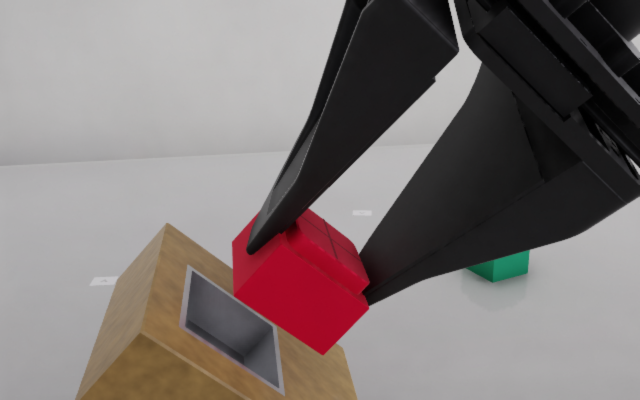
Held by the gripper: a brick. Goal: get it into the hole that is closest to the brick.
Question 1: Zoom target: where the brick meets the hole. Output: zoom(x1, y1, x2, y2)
zoom(90, 120, 370, 400)
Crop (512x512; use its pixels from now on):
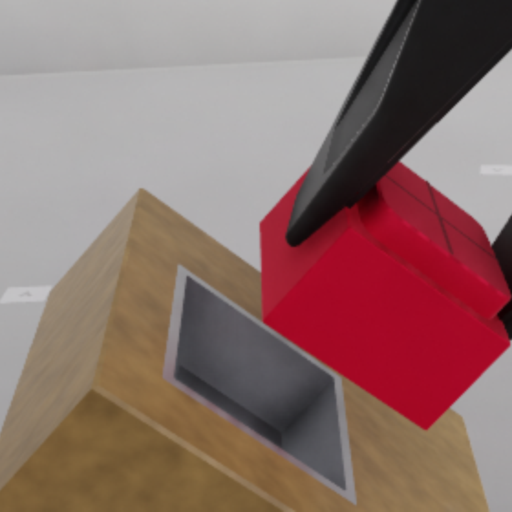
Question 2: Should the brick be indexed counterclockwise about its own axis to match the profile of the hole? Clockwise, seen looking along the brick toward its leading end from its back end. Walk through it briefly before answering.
Across its leading end, its midline runs from (260, 268) to (412, 373)
Matched to the hole, that would run from (260, 267) to (413, 374)
So it's rolled about 2° counterclockwise
=> no
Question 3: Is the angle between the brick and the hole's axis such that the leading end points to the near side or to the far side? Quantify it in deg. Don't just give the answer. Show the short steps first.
Leading end at (338, 322)
20 mm back along its center line: (421, 233)
If it were straight, that would be at (422, 233)
The difference has a component of 0.8 px to the near side
At about 1.51 px/mm, that's 0.8 / 1.51 = 0.5 mm
Its back end leans asin(0.5 / 20) = 1° that way, so its leading end points to the far side
=> 1° to the far side
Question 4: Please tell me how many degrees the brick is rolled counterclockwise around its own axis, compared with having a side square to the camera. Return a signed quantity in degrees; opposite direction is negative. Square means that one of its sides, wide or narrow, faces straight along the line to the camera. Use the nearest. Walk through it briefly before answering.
Across its leading end, its midline runs from (260, 268) to (412, 373)
Square to the camera, that would run from (266, 253) to (411, 391)
So it's rolled about 24° counterclockwise
=> 24
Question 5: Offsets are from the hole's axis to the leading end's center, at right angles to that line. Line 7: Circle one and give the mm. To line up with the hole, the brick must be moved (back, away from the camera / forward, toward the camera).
Forward, toward the camera, 1.3 mm
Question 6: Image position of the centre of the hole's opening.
(262, 377)
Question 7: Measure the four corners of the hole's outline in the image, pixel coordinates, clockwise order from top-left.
(186, 274), (333, 377), (346, 491), (173, 377)
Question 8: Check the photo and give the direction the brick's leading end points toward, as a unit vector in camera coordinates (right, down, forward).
[-0.66, 0.72, 0.21]
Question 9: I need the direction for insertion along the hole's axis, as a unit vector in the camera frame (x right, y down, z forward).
[-0.67, 0.72, 0.18]
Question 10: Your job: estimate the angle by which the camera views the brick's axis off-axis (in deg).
69
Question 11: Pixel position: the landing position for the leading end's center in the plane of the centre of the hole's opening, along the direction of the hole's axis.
(277, 387)
